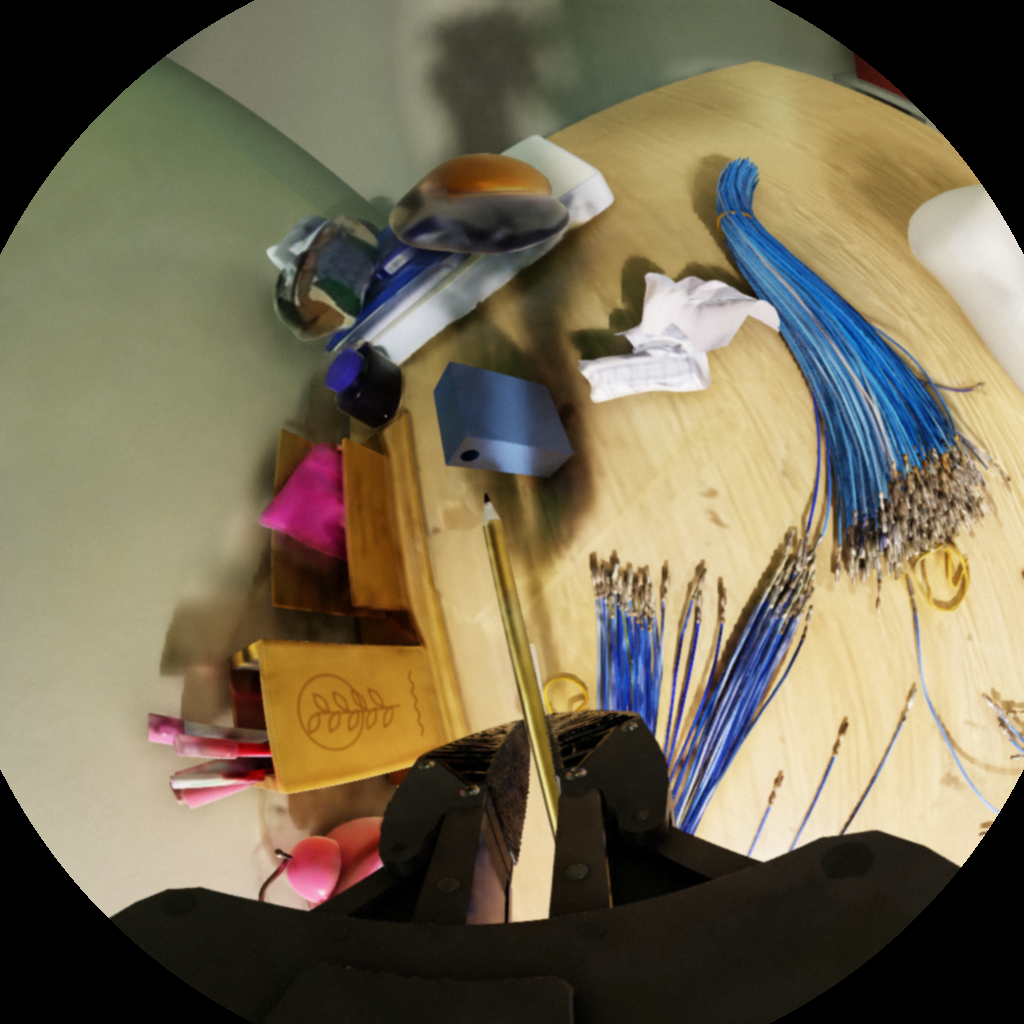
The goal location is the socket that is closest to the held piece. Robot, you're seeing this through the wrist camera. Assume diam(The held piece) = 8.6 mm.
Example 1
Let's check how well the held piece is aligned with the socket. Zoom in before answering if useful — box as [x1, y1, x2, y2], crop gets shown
[420, 420, 570, 570]
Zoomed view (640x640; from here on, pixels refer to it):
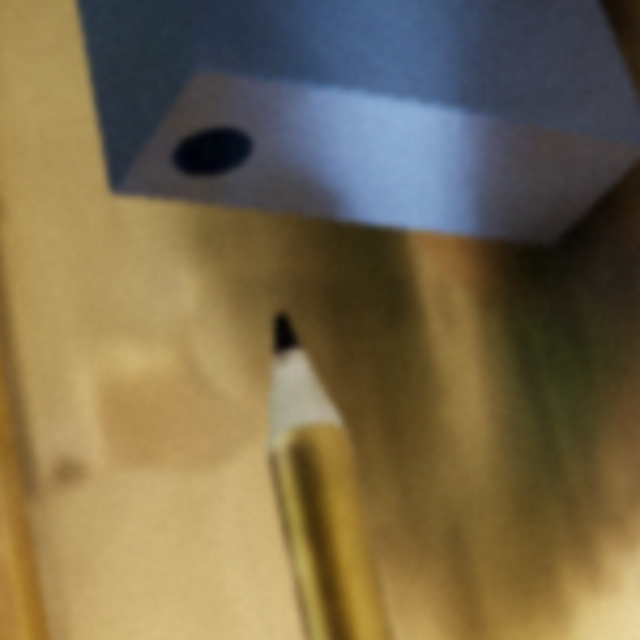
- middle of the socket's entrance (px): [212, 152]
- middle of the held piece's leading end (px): [279, 312]
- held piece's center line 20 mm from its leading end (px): [317, 491]
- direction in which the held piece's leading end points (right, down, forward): [-0.21, -0.91, 0.36]
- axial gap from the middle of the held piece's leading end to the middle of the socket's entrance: 25.7 mm
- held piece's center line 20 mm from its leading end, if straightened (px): [321, 485]
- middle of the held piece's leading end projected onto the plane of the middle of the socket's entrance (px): [233, 116]

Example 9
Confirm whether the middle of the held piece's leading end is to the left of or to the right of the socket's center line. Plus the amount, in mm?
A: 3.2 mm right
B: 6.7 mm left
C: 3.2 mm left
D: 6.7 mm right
A

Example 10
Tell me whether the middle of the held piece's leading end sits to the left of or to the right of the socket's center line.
right

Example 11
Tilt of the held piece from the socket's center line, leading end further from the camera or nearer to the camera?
nearer

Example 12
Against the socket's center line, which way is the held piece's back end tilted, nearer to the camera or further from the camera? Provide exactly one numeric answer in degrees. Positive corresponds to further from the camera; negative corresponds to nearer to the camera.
+4

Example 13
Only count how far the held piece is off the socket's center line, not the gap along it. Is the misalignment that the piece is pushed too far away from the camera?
No
